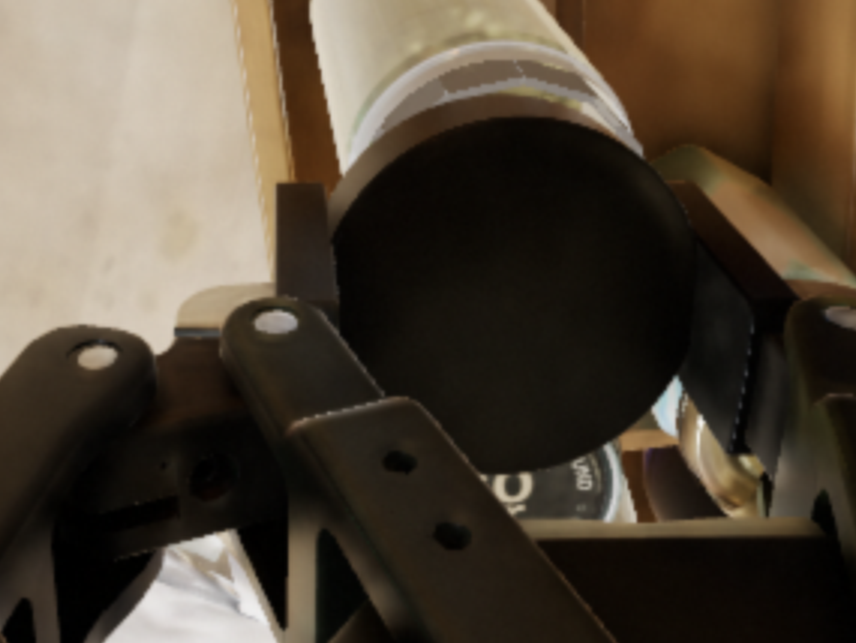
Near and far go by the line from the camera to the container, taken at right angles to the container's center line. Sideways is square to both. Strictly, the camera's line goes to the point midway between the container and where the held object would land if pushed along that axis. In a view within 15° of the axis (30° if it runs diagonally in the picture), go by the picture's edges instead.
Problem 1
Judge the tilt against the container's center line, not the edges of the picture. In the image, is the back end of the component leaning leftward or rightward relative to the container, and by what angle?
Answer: Rightward, 3°

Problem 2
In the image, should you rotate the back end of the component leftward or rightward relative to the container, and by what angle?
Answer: Leftward, 3°

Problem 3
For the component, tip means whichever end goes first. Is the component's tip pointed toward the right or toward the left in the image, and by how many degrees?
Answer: Toward the left, 3°

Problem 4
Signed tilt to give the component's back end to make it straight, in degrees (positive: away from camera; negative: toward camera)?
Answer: +8°

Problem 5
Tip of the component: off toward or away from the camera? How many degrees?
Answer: Away, 8°

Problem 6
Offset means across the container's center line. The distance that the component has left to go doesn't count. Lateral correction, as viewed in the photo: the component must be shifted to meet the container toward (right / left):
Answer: Right
